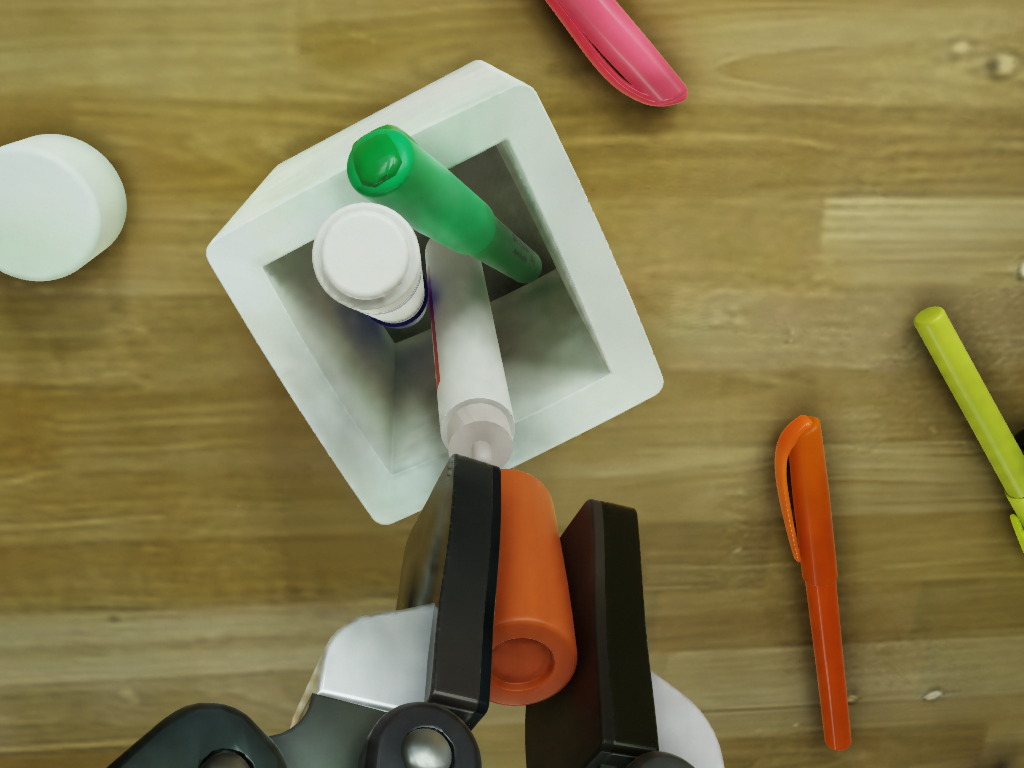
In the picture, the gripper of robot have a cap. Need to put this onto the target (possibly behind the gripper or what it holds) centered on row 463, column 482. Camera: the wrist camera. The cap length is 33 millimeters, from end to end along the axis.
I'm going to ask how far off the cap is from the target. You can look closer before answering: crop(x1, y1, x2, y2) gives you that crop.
crop(340, 340, 630, 630)
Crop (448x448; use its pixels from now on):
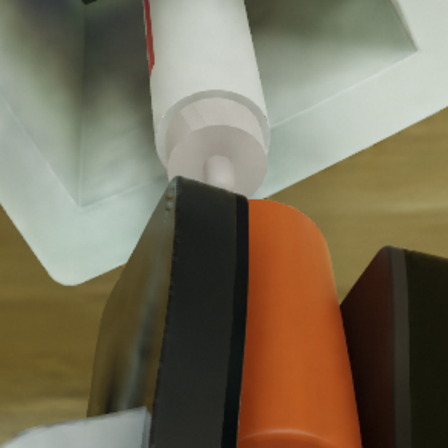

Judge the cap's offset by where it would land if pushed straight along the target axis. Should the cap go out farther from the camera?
Yes

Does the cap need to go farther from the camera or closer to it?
Farther from the camera, by 3.0 mm.

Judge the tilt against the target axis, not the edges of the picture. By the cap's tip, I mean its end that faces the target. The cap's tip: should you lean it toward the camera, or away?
away

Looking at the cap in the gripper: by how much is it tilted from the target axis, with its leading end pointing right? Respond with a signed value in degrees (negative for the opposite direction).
2.4

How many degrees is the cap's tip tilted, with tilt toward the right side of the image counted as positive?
2.4°
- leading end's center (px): [251, 264]
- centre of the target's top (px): [220, 190]
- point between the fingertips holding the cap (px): [267, 288]
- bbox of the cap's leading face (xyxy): [172, 197, 329, 328]
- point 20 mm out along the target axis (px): [234, 276]
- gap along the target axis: 23.6 mm
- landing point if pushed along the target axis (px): [232, 164]
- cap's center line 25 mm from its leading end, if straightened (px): [277, 409]
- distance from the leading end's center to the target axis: 3.6 mm
